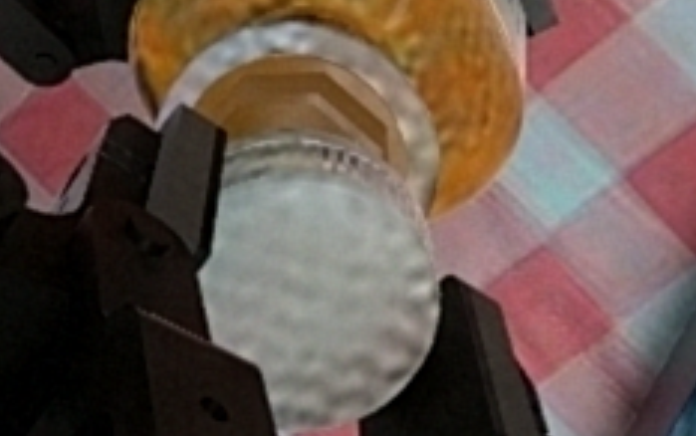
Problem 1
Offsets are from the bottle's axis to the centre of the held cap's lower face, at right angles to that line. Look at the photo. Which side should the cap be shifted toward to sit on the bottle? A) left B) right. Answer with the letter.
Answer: A

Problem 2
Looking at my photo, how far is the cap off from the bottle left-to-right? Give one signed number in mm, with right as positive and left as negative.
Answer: +3.7 mm

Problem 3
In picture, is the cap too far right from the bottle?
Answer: Yes

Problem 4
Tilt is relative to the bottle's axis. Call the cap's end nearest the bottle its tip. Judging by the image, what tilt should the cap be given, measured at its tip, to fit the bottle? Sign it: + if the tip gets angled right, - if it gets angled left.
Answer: 8°
